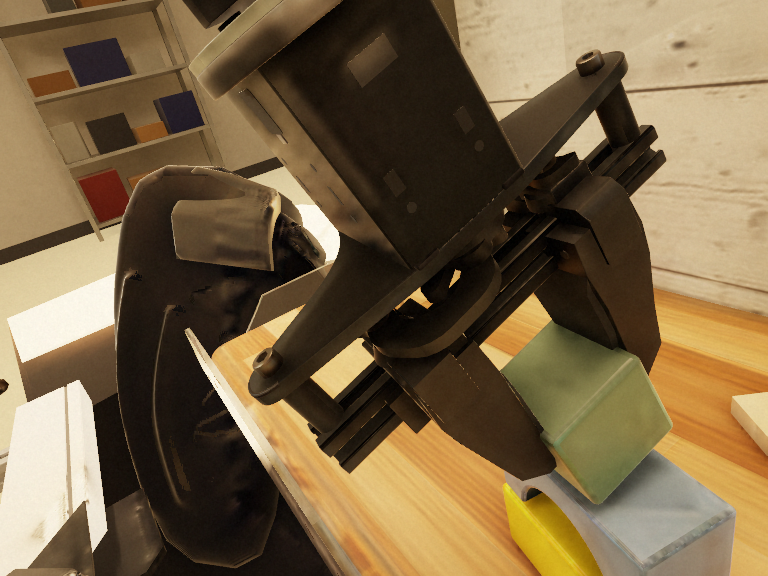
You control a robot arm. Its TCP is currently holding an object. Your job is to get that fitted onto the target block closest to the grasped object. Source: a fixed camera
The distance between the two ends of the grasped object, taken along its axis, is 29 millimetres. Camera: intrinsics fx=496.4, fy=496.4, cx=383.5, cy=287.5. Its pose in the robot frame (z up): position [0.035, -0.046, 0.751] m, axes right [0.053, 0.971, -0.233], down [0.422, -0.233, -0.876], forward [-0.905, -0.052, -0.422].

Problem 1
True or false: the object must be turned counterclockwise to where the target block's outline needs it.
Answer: False
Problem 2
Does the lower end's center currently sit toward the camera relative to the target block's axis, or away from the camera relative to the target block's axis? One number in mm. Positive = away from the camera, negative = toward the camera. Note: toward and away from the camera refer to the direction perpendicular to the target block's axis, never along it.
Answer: -0.2
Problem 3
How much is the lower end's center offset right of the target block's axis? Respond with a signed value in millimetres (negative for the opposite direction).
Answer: 0.2
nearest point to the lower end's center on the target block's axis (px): (594, 436)
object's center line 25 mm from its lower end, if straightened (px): (590, 363)
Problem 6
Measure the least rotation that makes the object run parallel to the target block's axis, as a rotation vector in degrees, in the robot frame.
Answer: [-21, -6, 0]
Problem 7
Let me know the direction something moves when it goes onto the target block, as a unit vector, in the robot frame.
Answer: [0.00, 0.00, -1.00]
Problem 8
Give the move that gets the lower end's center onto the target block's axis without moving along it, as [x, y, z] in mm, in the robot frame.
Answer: [-0.3, -0.1, 0.0]
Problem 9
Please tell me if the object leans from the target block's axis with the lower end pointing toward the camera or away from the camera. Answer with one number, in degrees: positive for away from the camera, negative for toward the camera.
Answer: 14
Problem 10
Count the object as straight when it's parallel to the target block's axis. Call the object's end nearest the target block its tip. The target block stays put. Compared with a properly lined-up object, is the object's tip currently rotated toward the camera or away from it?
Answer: The tip is rotated 14° away from the camera.
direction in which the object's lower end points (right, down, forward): [0.56, 0.68, 0.47]
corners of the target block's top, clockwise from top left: (492, 418), (566, 382), (740, 508), (642, 569)
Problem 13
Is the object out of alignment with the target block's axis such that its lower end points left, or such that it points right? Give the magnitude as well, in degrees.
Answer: right, 17°
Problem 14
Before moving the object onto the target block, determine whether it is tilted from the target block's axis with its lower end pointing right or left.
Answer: right
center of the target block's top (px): (596, 456)
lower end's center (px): (595, 437)
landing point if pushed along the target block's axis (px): (596, 456)
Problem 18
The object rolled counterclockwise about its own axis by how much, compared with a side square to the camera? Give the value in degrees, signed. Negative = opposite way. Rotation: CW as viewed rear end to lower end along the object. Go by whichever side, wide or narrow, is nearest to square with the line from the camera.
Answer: 19
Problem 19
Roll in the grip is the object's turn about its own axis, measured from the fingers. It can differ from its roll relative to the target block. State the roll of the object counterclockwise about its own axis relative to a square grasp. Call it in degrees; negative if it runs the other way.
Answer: -1
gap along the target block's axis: 7.4 mm
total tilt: 22°
